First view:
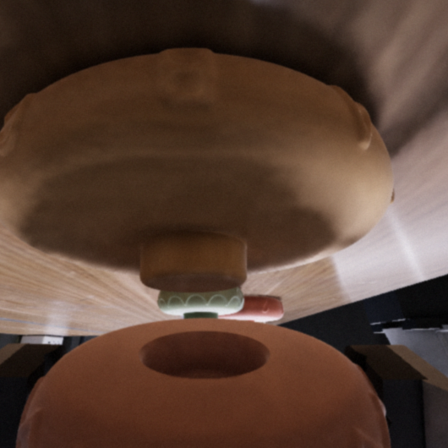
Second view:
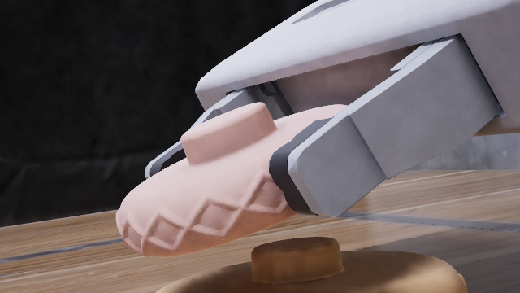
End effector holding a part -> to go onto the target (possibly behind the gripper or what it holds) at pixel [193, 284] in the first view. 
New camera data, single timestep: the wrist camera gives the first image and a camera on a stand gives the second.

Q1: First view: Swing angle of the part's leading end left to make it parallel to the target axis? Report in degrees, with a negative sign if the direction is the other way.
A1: 0
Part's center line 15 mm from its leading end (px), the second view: (237, 155)
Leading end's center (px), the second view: (257, 204)
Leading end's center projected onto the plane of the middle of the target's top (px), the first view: (203, 292)
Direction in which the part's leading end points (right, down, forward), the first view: [0.00, -0.97, 0.24]
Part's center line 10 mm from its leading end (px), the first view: (204, 395)
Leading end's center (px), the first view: (204, 349)
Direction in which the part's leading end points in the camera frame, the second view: [0.38, 0.91, 0.14]
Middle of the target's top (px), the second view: (294, 243)
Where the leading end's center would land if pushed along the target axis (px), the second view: (263, 250)
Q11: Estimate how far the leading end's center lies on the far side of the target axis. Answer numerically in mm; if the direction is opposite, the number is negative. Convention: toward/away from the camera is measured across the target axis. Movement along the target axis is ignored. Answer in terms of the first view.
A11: 11.4
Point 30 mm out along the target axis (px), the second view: (282, 141)
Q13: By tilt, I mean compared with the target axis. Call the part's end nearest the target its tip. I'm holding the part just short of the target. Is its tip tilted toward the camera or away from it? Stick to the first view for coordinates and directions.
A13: Toward the camera.
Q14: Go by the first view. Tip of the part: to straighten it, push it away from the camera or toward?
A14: Away
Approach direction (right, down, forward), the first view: [-0.01, -0.86, 0.52]
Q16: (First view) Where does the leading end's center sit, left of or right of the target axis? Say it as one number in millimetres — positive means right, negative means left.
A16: 2.6
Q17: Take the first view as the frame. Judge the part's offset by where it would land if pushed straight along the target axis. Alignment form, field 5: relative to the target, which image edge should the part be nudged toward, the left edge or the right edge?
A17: Left edge
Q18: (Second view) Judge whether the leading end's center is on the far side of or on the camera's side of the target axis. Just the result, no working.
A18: Camera's side
